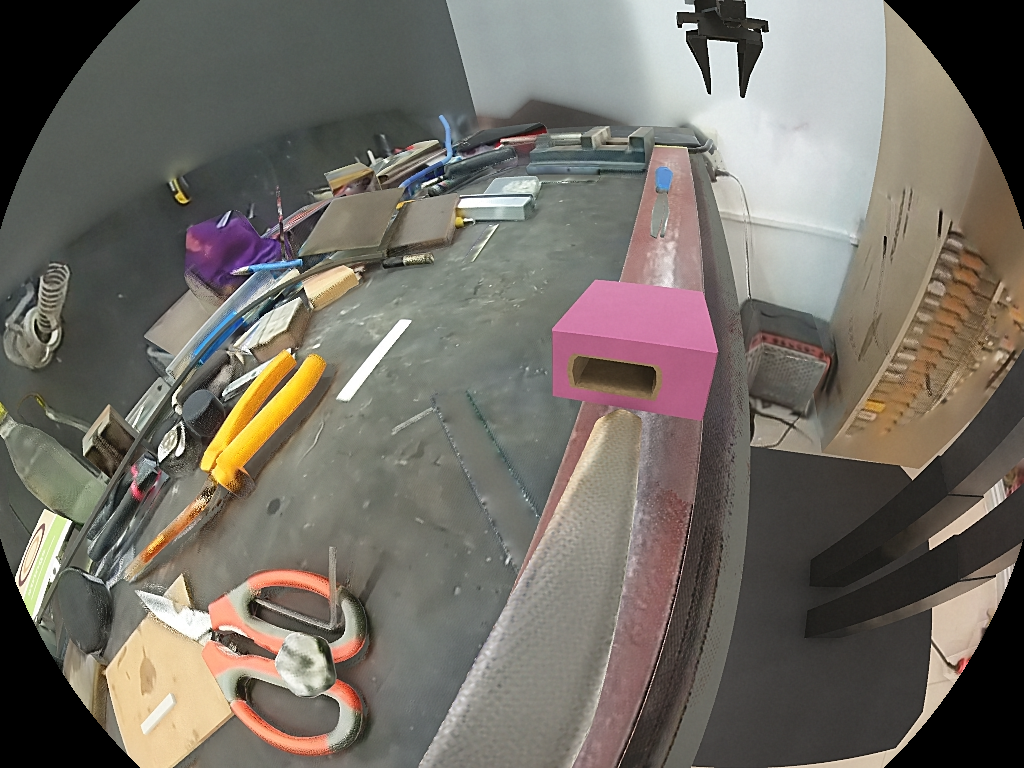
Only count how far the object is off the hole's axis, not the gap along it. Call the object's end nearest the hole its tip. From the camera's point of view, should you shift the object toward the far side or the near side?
The near side
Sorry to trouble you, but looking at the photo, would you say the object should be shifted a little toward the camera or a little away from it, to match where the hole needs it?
toward
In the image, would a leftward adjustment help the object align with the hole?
Yes
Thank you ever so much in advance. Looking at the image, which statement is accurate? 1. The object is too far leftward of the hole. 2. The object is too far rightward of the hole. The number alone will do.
2
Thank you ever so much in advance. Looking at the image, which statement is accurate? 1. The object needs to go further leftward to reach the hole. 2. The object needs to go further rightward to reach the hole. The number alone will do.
1
